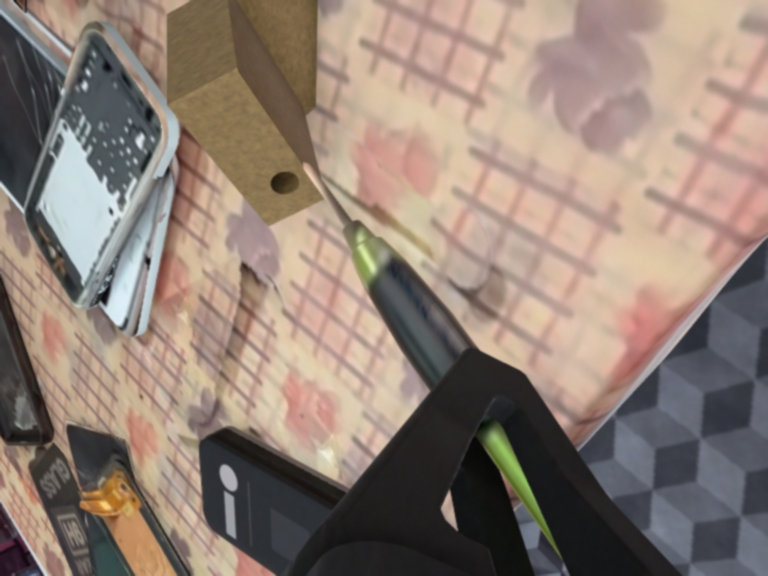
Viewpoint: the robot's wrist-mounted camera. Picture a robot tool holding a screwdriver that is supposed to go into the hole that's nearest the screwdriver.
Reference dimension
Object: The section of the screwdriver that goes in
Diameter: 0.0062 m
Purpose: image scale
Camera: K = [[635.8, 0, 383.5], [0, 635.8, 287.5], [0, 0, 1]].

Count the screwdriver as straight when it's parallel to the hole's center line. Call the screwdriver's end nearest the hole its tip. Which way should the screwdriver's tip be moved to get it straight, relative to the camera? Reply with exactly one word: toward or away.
away

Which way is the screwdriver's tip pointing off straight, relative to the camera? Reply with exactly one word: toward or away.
toward

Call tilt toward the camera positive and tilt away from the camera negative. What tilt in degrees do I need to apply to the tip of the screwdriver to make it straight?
-8°

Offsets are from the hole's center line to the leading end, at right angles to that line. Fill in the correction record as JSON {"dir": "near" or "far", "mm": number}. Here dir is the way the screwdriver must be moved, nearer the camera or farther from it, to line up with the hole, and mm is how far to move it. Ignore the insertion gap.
{"dir": "far", "mm": 7.4}

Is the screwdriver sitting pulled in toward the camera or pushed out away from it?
Pulled in toward the camera, 7.4 mm.

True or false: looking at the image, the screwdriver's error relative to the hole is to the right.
True

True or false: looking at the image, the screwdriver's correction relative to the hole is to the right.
False

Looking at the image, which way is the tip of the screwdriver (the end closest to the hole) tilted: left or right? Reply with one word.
left

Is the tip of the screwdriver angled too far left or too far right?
Too far left
